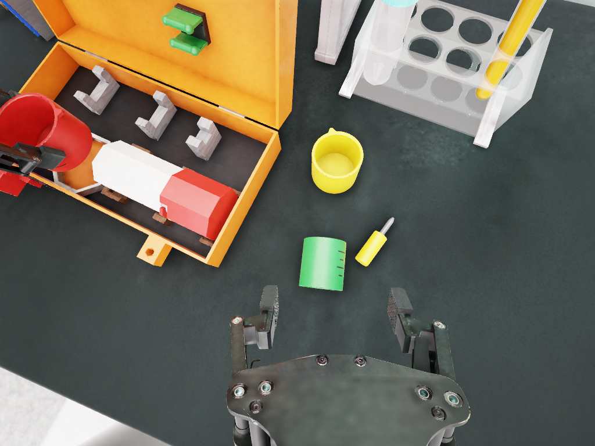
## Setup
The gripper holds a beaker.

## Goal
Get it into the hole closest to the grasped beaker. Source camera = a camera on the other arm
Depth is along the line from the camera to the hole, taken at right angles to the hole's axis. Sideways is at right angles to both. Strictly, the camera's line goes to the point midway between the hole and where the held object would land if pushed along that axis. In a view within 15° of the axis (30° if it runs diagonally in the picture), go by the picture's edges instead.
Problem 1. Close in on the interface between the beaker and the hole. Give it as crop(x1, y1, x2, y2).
crop(0, 90, 160, 250)
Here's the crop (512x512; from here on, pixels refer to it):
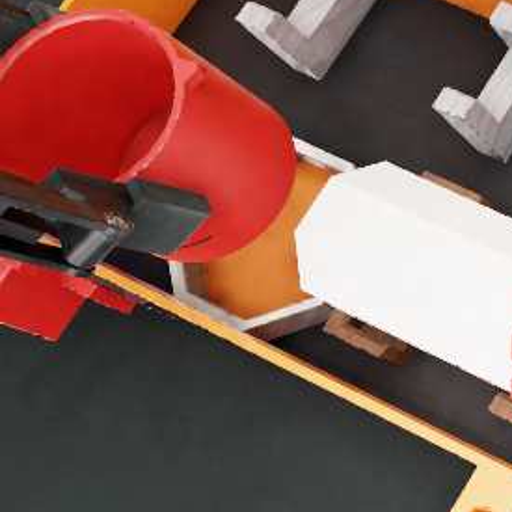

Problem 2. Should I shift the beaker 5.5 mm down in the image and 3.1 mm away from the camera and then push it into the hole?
Yes. It's already straight, so go ahead.

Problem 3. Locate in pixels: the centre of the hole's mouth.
(263, 230)

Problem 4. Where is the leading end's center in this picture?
(207, 176)

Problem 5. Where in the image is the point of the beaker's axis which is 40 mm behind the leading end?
(85, 106)

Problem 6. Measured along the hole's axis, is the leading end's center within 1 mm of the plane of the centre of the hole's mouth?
no

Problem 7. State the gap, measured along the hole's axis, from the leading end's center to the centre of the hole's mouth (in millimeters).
30.9 mm

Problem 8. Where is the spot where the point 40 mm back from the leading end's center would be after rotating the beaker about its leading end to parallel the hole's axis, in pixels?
(86, 102)

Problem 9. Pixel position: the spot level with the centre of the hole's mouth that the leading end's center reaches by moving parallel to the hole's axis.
(281, 221)
